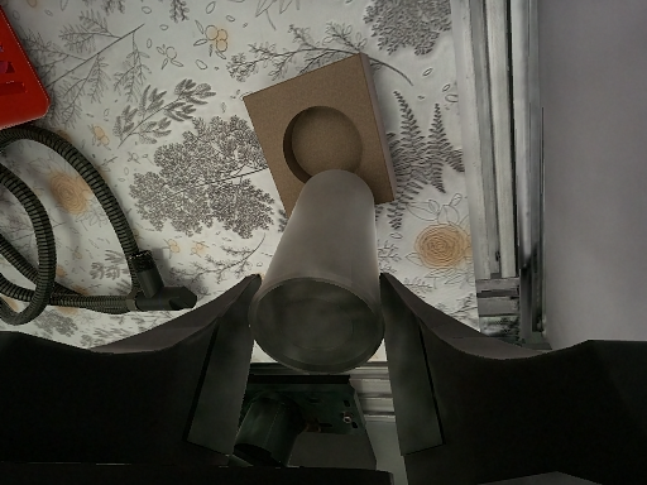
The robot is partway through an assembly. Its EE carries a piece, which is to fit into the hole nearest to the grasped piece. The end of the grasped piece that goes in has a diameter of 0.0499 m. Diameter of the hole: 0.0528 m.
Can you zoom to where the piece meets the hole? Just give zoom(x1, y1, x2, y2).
zoom(100, 0, 500, 400)
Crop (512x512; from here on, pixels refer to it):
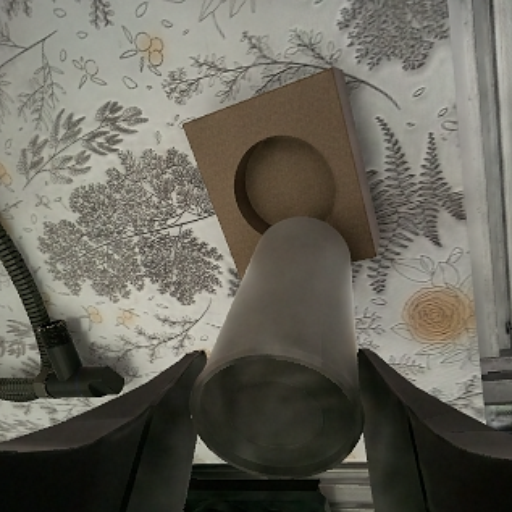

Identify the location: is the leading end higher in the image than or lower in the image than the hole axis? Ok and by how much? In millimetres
34.0 mm lower

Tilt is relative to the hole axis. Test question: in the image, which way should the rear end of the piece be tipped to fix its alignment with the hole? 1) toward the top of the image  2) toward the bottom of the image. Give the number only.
1

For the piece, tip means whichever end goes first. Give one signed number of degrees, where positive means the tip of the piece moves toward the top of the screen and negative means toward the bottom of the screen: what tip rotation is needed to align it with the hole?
-3

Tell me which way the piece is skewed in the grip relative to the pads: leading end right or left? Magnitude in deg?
5° right

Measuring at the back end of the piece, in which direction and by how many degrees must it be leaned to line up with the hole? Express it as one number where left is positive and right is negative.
+8°

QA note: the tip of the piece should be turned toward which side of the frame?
Right

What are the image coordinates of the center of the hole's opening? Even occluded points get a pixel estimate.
(283, 191)

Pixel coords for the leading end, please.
(302, 262)

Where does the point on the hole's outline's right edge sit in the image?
(335, 194)

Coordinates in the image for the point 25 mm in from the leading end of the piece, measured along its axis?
(298, 284)

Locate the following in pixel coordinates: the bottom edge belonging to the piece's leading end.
(301, 303)

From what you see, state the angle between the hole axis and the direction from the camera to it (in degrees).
19

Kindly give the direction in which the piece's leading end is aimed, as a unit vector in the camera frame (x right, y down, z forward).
[0.10, -0.51, 0.85]

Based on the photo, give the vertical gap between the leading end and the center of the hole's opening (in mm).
7.3

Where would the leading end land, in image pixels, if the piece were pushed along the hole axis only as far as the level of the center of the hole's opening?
(305, 257)

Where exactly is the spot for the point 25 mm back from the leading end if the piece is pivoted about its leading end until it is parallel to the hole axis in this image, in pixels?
(291, 281)

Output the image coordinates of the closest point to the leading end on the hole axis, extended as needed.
(279, 195)
